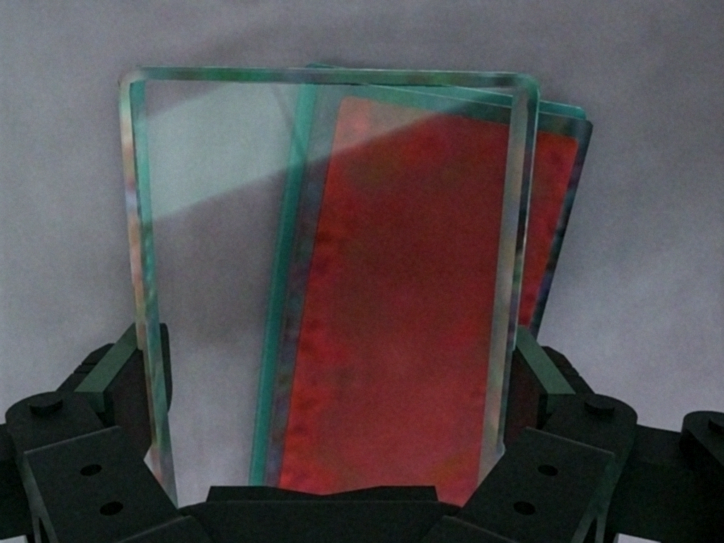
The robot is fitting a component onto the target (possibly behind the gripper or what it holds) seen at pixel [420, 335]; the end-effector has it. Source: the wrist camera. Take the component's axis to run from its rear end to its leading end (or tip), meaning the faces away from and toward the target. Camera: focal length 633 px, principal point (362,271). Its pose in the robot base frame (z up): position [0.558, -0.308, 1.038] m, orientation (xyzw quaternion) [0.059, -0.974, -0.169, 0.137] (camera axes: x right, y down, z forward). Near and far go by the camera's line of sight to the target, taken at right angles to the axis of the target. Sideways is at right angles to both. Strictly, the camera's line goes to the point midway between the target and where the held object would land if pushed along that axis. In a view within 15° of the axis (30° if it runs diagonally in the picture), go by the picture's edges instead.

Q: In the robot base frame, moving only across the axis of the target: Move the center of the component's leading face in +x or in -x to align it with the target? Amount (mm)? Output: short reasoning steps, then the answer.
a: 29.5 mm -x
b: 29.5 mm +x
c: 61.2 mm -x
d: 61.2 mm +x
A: Move right ≈ 23.7 mm, along [-0.80, -0.60, 0.00]
Move away from the camera ≈ 17.5 mm, along [-0.60, 0.80, 0.00]
x: 23.7 × -0.8 + 17.5 × -0.6 = -29.5 mm
Answer: a
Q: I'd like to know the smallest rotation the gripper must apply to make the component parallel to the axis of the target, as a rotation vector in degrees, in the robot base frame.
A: [0, -12, 0]
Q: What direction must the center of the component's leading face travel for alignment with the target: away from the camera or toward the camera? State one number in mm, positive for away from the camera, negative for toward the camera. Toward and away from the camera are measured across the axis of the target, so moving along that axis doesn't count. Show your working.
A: Leading end at (327,369), target at (420,335)
Gap along the axis ≈ 19.6 mm
Pushed straight on, it lands at (312,331)
Its miss has a component of 58.6 px toward the camera
Scale that way ≈ 3.35 px/mm
Offset = 58.6 / 3.35 = 17.5 mm
Answer: 17.5
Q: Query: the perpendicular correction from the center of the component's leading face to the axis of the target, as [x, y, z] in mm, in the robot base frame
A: [-29.5, -0.2, 0.0]
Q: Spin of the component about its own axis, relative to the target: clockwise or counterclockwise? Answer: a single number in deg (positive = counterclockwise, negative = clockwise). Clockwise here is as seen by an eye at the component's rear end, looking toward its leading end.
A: 9
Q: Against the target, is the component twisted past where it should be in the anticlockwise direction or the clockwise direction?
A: anticlockwise
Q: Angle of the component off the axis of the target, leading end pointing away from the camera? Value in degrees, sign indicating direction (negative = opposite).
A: 7
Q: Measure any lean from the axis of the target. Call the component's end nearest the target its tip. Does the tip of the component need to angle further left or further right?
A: Further left
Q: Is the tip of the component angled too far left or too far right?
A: Too far right
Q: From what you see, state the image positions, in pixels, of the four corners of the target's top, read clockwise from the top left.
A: (326,74), (602,124), (486,519), (256,527)
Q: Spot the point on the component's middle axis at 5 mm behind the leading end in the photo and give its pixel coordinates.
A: (327,379)
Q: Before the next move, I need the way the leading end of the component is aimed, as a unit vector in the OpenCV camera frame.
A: [-0.04, -0.32, 0.95]
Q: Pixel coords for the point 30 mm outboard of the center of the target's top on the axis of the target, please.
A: (465,394)
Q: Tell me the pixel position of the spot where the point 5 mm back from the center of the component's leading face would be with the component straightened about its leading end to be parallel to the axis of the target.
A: (332,380)
